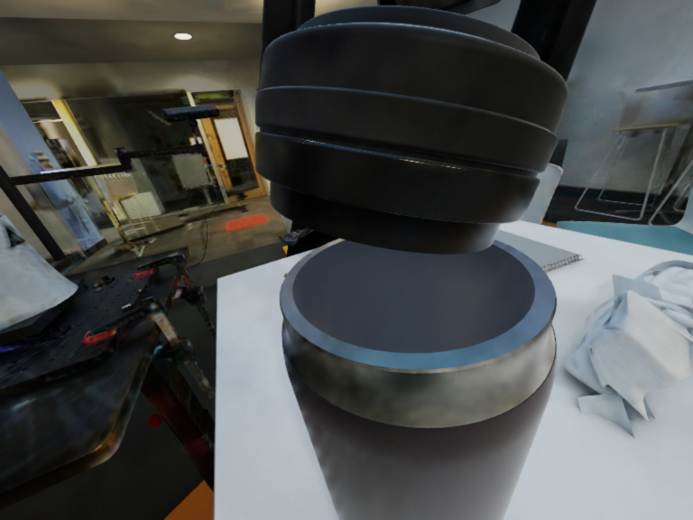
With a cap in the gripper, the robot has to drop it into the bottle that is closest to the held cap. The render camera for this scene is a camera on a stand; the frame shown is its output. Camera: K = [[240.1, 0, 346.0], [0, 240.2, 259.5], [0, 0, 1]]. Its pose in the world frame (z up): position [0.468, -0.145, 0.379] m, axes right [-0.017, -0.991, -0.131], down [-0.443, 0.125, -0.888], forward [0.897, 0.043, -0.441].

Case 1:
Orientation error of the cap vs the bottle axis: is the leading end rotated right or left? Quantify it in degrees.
left, 16°

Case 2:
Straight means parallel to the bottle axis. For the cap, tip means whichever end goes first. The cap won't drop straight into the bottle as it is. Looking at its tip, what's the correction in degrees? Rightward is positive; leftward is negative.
+16°

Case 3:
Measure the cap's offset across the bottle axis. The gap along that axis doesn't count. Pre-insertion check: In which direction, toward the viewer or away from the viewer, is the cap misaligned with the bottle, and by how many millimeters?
Away from the viewer, 10 mm

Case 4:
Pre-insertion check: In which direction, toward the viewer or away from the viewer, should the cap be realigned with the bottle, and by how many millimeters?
Toward the viewer, 10 mm

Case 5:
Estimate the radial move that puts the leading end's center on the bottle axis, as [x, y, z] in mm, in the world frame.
[-10.6, -4.2, 0.0]

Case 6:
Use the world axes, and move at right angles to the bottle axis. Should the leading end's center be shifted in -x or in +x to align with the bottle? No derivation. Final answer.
-x

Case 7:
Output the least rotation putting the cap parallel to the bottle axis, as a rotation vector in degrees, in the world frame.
[-16, -1, 0]

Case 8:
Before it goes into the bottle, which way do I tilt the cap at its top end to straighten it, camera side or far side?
Camera side

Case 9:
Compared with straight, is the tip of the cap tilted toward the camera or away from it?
The tip is tilted 3° toward the camera.

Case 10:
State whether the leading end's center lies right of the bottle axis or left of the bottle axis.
left

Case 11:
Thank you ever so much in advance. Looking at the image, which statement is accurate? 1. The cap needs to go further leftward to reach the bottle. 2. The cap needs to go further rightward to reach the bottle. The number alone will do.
2

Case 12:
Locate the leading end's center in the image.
(378, 209)

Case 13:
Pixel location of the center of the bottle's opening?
(400, 267)

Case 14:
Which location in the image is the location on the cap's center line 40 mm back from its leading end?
(410, 59)

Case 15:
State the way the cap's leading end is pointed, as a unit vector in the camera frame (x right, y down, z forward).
[-0.15, 0.89, 0.43]

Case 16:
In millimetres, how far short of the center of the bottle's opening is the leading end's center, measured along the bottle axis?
17 mm

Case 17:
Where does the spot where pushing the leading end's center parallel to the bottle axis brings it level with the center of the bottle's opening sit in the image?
(382, 255)

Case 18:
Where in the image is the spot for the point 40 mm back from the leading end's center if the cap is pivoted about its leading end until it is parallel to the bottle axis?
(368, 58)
